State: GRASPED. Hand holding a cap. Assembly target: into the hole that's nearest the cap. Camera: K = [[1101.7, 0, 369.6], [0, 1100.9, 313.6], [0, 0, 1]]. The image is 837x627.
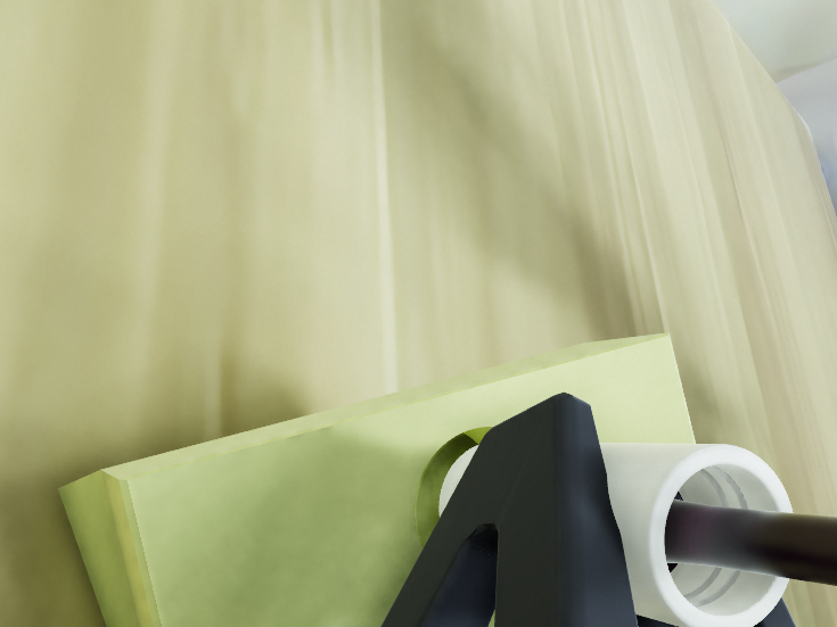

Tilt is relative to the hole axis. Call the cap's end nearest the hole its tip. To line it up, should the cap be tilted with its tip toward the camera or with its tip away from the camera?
Tilt it 5° with its tip away from the camera.
